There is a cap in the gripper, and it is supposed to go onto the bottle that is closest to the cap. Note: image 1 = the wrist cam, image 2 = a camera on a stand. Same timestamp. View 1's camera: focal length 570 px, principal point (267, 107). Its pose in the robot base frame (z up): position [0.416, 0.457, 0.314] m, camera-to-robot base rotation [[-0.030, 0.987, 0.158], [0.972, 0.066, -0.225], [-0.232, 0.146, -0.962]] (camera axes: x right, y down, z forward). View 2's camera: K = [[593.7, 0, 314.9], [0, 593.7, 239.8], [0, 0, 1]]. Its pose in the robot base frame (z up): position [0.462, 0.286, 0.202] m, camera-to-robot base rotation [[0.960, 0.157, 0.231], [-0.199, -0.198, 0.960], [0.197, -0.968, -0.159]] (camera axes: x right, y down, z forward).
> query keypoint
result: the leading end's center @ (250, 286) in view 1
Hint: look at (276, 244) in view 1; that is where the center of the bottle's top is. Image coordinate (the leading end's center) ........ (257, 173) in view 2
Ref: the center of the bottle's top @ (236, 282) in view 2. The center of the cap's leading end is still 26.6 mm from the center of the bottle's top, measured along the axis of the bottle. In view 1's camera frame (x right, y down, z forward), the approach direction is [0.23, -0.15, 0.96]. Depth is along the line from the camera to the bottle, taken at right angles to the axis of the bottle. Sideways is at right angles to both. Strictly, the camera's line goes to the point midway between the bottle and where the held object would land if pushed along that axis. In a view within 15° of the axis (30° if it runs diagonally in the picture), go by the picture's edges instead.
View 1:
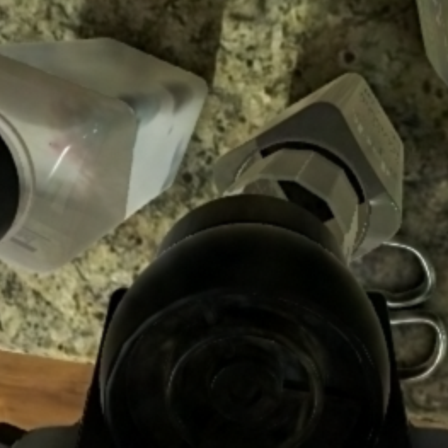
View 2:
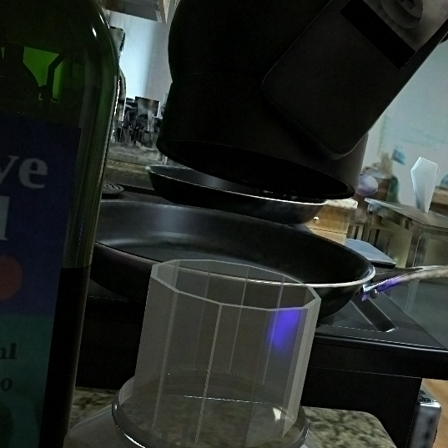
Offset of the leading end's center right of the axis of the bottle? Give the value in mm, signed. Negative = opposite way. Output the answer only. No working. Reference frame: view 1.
0
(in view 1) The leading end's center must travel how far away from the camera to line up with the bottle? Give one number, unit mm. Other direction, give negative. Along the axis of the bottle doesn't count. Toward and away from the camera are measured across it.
0
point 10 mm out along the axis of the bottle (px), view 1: (267, 258)
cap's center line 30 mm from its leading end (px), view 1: (245, 374)
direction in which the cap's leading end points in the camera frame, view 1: [0.00, -0.23, 0.97]
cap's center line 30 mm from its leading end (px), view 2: (285, 52)
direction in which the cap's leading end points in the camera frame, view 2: [-0.21, 0.97, -0.09]
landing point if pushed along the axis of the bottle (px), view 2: (237, 282)
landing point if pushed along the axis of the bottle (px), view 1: (275, 244)
